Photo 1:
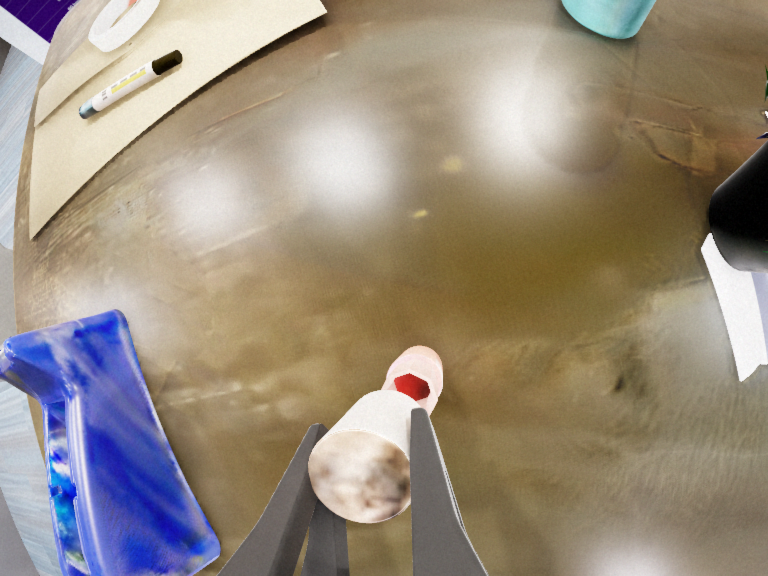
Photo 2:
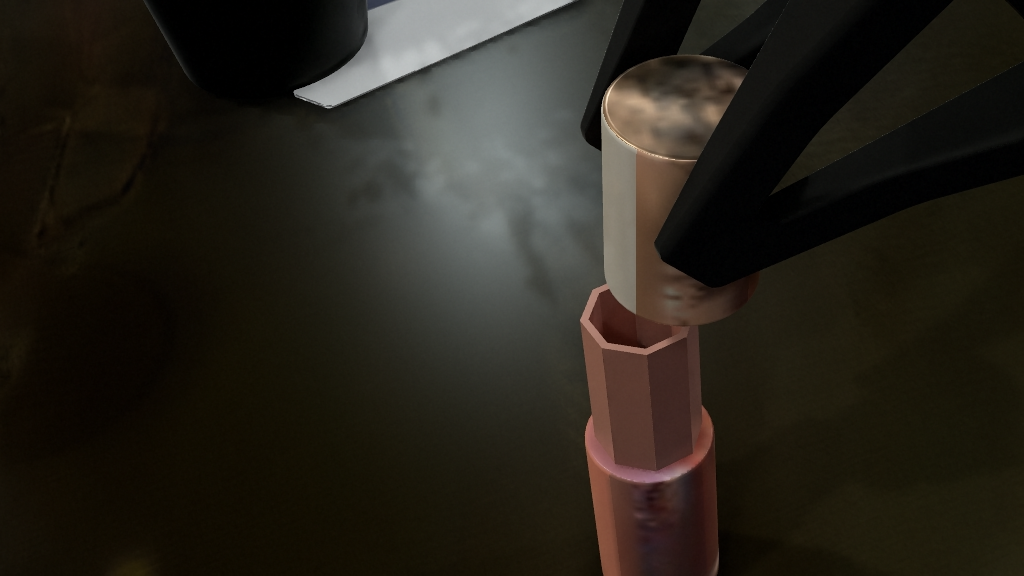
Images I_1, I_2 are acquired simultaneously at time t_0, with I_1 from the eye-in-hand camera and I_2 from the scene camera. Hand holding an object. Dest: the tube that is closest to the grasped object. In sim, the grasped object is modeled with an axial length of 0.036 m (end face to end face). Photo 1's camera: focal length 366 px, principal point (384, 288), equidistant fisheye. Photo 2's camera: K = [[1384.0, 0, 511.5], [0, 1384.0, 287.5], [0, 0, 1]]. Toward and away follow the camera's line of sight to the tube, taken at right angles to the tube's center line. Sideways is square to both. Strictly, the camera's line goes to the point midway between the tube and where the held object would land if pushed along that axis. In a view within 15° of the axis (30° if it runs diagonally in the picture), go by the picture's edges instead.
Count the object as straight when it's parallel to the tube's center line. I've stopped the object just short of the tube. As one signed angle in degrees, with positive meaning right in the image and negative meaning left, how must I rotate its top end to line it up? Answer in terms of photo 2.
-4°
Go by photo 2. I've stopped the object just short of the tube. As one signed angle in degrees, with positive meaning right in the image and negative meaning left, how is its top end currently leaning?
4°
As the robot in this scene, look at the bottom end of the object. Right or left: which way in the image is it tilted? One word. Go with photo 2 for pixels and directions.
left
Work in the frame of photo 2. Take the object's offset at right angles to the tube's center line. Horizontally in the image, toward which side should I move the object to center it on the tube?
The left.
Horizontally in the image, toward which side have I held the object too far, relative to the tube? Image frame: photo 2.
The right.
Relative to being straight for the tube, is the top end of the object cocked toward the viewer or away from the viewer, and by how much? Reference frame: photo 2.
Toward the viewer, 2°
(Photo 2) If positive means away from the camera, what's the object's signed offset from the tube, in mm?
-4 mm
